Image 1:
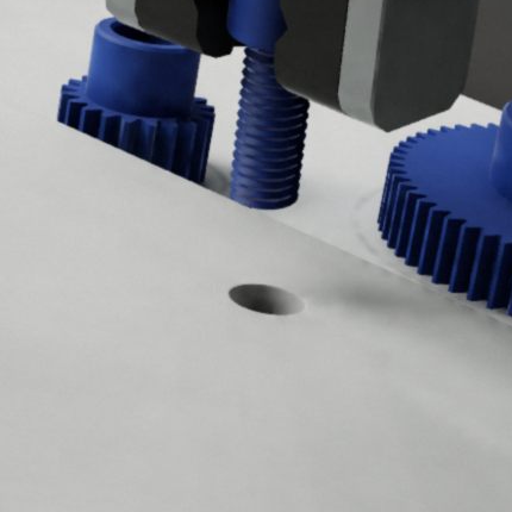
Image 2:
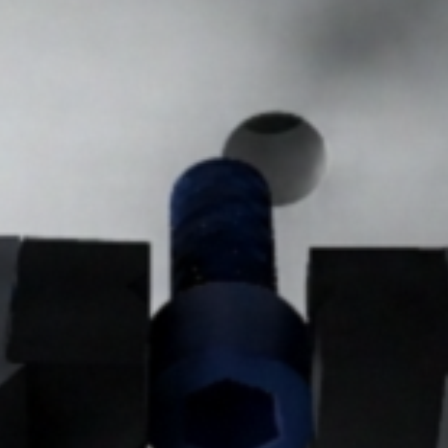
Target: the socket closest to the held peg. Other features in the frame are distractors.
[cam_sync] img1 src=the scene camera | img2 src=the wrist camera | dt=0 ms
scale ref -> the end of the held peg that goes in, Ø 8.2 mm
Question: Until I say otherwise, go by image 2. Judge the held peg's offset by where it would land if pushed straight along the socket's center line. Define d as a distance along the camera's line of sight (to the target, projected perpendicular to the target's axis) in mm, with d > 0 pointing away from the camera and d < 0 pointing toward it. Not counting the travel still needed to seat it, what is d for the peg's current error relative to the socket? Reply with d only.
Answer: -3
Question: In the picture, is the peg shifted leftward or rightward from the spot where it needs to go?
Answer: It's shifted leftward.
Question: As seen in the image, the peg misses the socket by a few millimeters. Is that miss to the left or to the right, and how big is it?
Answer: To the left, 5 mm
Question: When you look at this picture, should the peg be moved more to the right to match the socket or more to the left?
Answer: right
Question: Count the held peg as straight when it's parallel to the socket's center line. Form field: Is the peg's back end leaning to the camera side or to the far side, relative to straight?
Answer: The back end leans 6° to the far side.
